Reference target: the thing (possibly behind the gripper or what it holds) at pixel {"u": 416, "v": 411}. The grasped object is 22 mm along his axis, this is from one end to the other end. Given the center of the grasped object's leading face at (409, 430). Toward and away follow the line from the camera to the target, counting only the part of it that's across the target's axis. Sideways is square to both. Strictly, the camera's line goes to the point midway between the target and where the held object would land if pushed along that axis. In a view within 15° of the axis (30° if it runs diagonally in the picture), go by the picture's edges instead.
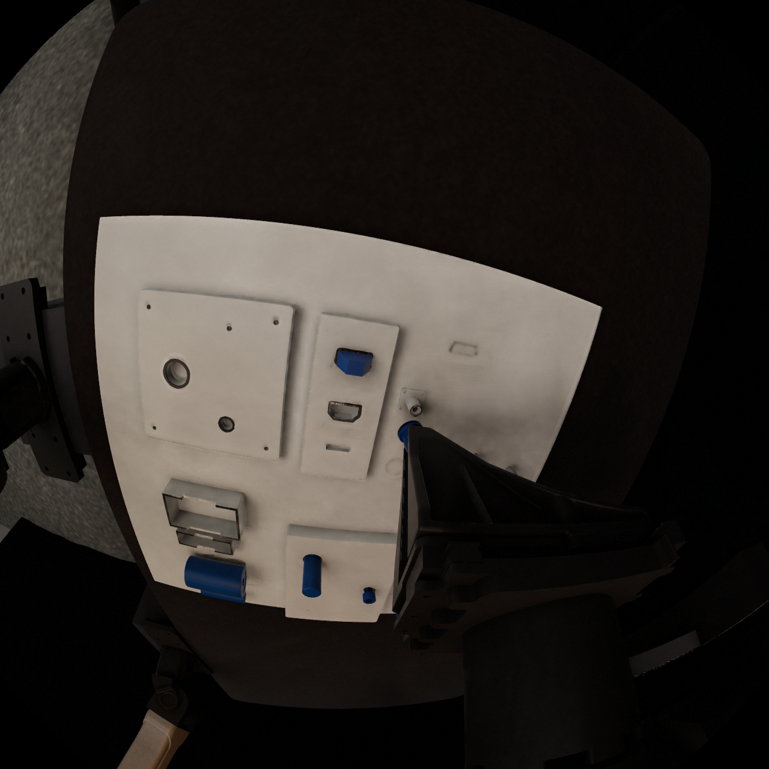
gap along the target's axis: 34 mm

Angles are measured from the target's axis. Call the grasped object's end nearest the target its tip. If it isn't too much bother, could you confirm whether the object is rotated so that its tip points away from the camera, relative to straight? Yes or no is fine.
No

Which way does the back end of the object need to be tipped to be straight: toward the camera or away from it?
The back end needs to be tipped toward the camera.
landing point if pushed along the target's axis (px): (399, 403)
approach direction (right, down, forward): [-0.12, -0.37, 0.92]

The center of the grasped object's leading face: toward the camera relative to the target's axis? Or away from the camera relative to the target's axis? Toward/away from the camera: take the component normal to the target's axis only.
toward

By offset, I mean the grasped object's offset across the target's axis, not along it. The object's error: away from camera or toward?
Toward the camera.
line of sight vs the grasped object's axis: 47°
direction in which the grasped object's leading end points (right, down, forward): [-0.30, -0.54, 0.79]
